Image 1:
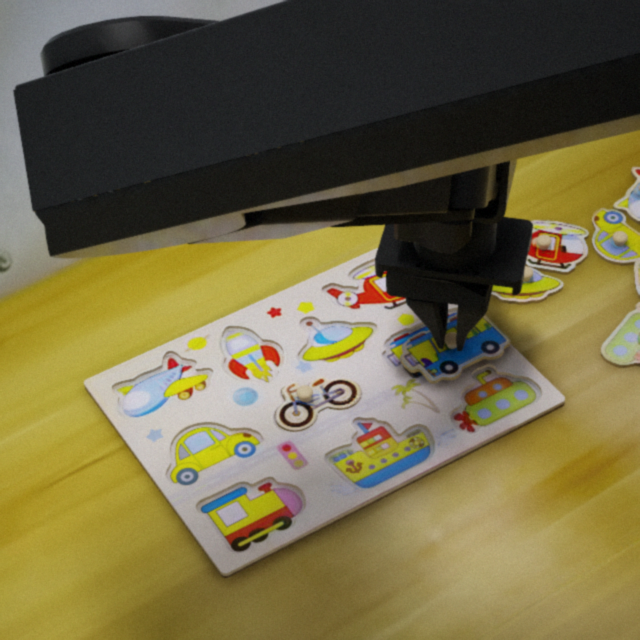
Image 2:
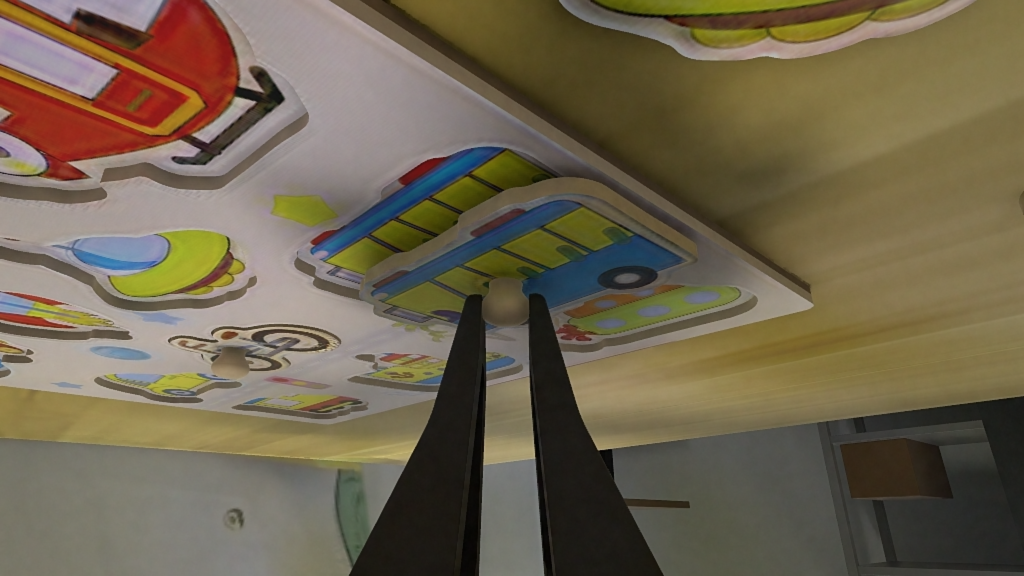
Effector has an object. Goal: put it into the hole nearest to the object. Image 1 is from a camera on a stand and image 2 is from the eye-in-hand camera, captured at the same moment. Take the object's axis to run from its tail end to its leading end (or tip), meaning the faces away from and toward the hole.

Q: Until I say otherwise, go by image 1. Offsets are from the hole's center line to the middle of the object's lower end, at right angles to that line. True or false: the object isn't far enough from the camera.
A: True
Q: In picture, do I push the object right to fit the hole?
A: No
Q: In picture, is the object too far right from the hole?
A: Yes
